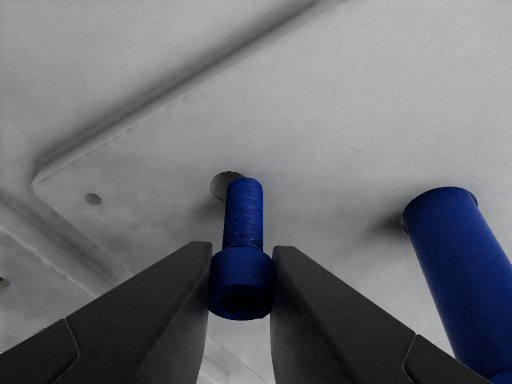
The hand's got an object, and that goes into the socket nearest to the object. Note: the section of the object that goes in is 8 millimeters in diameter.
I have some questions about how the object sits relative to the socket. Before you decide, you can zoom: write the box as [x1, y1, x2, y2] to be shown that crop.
[150, 120, 330, 300]
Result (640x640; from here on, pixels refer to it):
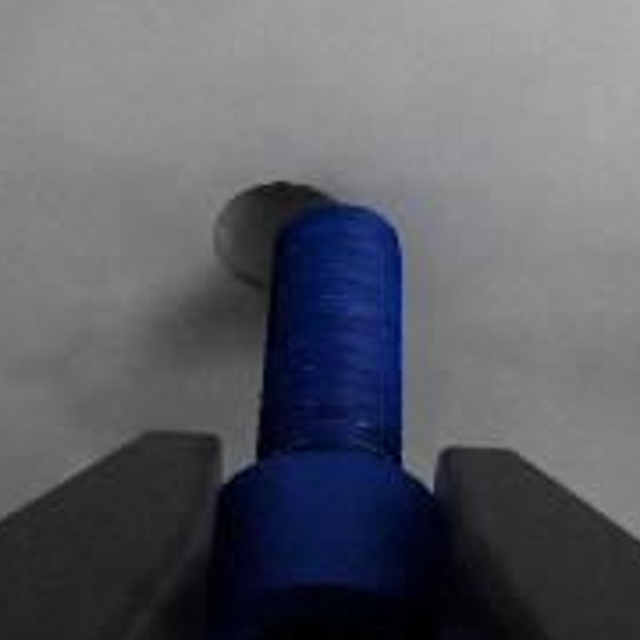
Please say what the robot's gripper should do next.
Tilt the object's tail end 5° closer to the camera, pivoting on its leading end. Move the object 3 mm left. Then slide it straight in.
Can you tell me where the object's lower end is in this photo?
(337,250)
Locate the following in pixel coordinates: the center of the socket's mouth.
(284,241)
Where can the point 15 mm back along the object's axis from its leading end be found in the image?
(329,441)
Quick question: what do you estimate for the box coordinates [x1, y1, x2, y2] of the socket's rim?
[213, 185, 354, 294]
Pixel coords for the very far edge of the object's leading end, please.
(334,294)
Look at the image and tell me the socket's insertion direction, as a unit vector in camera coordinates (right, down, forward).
[0.00, -0.64, 0.77]
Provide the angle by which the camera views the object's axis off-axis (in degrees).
45
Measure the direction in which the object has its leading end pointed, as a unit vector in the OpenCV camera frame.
[0.01, -0.71, 0.71]
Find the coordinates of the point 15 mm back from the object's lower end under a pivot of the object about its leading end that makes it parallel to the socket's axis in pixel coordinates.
(331,425)
